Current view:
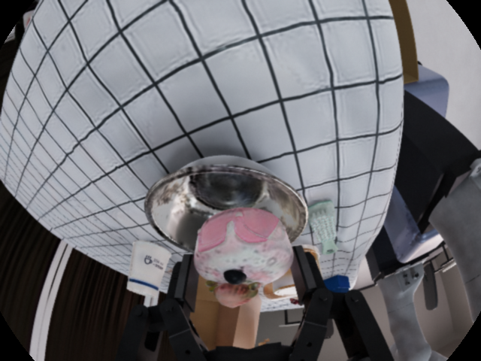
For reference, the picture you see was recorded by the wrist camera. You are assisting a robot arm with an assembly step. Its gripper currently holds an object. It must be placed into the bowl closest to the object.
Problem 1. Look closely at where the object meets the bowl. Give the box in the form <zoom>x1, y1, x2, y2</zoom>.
<zoom>100, 61, 400, 361</zoom>
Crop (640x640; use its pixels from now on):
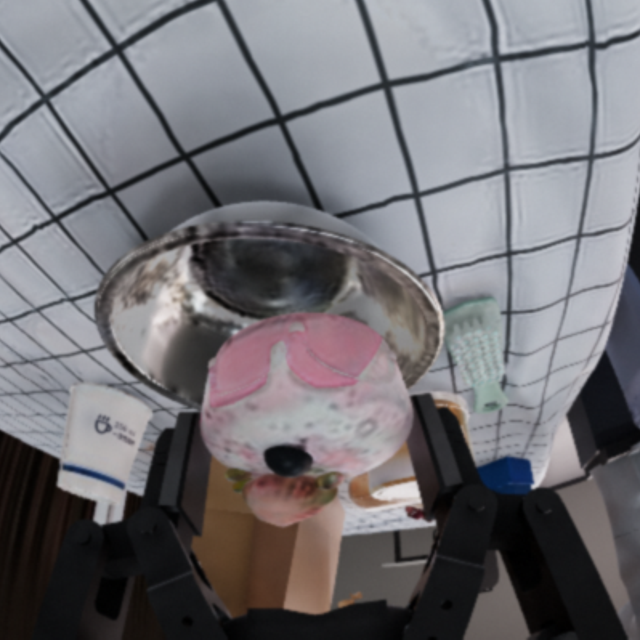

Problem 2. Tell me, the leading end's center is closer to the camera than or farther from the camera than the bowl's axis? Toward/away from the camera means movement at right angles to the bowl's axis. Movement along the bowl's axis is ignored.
closer

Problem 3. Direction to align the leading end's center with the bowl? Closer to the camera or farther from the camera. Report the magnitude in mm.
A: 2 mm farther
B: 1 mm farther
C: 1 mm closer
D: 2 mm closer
A

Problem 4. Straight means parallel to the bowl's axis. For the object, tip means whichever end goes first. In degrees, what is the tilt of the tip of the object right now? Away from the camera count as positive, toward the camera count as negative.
+5°

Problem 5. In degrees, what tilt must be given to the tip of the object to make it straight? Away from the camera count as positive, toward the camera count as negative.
-5°

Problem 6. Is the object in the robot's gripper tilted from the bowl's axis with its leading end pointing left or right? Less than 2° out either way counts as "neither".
left
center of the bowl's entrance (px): (266,360)
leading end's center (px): (306,367)
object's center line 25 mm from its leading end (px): (311,427)
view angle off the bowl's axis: 60°
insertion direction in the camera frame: [0.02, -0.70, 0.72]
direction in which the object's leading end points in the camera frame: [-0.05, -0.64, 0.77]
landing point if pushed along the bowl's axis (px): (306,358)
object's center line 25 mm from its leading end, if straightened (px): (306,429)
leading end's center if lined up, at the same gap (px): (265,368)
